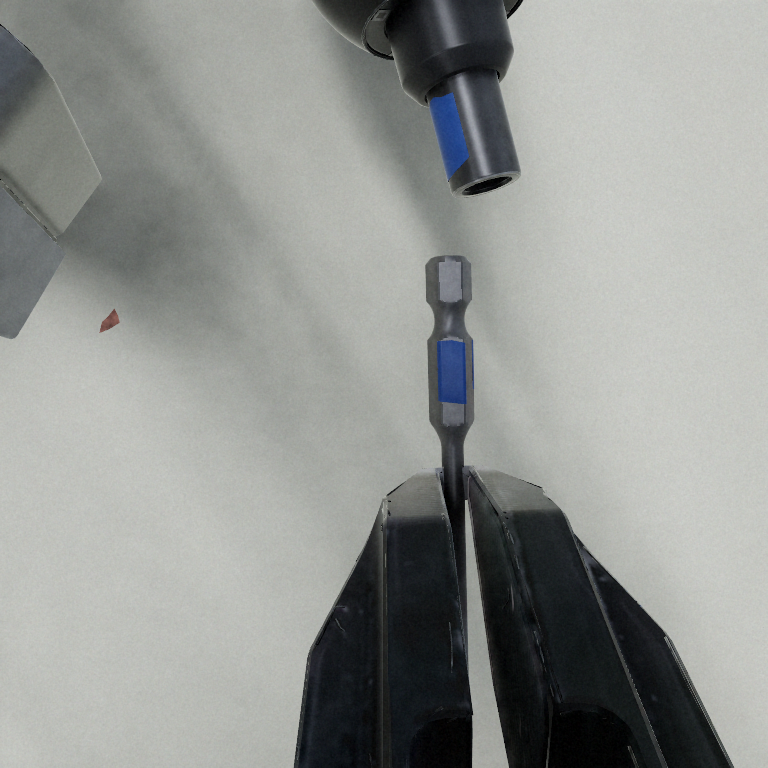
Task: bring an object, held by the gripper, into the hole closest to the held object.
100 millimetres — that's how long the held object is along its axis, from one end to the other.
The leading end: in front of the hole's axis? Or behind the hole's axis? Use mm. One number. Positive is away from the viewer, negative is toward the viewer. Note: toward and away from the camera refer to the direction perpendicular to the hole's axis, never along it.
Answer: 5.7

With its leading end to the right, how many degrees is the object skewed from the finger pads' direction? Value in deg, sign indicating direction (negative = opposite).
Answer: 1

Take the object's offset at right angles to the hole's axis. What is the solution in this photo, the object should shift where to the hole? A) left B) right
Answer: B

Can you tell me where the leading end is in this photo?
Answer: (447, 257)

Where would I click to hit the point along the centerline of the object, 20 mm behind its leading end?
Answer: (451, 386)

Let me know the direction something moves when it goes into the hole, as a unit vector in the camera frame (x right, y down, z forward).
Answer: [-0.25, -0.97, -0.04]

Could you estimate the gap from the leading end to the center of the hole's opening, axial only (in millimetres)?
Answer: 7.5

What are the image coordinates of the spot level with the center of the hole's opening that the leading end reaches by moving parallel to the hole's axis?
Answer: (435, 209)
